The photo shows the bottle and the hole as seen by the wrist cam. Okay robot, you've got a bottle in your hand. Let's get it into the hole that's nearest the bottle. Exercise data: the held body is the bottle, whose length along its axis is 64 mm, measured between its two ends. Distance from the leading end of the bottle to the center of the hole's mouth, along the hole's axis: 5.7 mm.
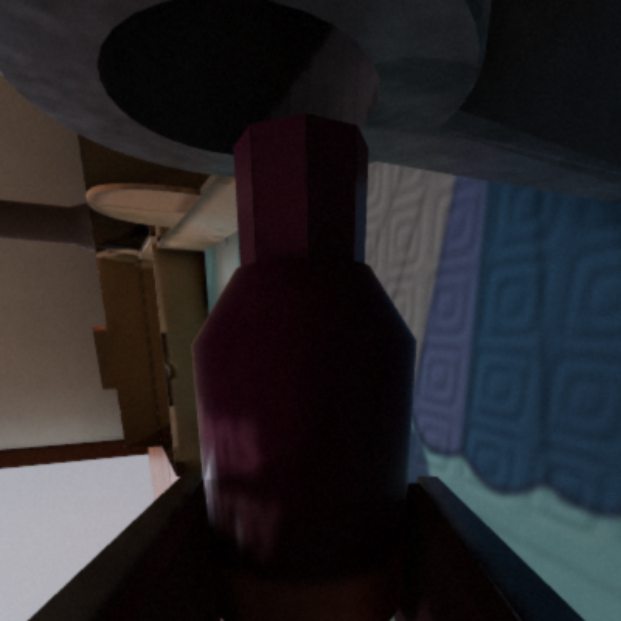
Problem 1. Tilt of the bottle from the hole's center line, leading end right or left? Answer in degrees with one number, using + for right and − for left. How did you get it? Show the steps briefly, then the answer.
Leading end at (301, 147)
50 mm back along its center line: (307, 530)
If it were straight, that would be at (300, 528)
The difference has a component of 6.6 px right
At about 6.18 px/mm, that's 6.6 / 6.18 = 1.1 mm
Its back end leans asin(1.1 / 50) = 1° that way, so its leading end points left
Answer: -1
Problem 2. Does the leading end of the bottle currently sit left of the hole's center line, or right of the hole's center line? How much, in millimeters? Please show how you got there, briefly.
Leading end at (301, 147), hole at (245, 100)
Gap along the axis ≈ 5.7 mm
Pushed straight in, it lands at (301, 85)
Its miss has a component of 56.8 px right
Scale that way ≈ 8.54 px/mm
Offset = 56.8 / 8.54 = 6.7 mm
Answer: 6.7 mm right
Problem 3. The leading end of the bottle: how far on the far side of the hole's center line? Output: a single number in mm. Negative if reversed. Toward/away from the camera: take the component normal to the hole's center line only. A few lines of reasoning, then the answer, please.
Leading end at (301, 147), hole at (245, 100)
Gap along the axis ≈ 5.7 mm
Pushed straight in, it lands at (301, 85)
Its miss has a component of 17.5 px towards the camera
Scale that way ≈ 4.63 px/mm
Offset = 17.5 / 4.63 = 3.8 mm
Answer: -3.8
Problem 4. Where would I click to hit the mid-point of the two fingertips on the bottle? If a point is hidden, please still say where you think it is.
(309, 541)
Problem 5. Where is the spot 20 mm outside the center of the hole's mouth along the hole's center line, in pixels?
(251, 285)
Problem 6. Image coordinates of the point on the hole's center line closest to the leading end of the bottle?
(247, 158)
